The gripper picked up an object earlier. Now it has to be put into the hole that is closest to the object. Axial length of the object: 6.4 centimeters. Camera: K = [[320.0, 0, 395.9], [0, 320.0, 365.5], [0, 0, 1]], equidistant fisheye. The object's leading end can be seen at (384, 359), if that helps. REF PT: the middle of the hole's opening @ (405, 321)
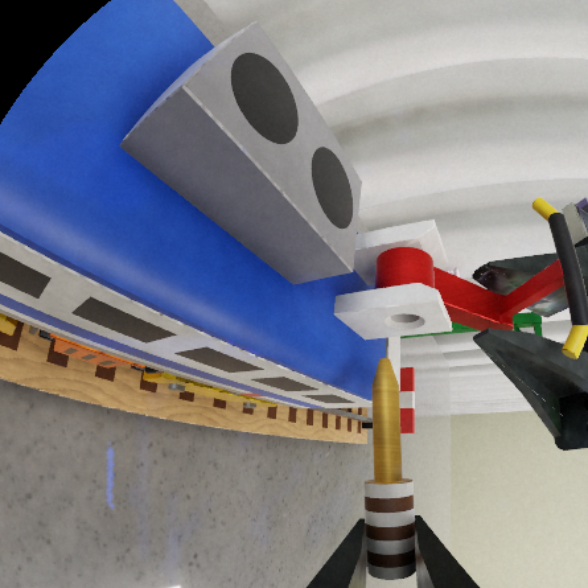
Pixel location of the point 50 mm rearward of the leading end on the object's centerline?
(390, 529)

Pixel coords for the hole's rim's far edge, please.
(404, 328)

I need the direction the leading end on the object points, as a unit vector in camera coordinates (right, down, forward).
[-0.04, -0.97, 0.25]

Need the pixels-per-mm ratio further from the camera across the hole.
1.3

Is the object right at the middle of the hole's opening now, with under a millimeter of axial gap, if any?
no

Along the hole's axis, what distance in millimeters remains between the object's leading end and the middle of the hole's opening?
9.5 mm

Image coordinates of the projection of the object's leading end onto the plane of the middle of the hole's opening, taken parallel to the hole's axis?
(385, 329)

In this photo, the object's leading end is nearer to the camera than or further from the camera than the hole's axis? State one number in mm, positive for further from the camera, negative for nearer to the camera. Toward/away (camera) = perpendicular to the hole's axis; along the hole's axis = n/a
7.3

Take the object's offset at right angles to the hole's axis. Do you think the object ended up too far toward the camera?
No

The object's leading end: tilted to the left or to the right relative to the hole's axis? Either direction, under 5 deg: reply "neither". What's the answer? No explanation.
neither
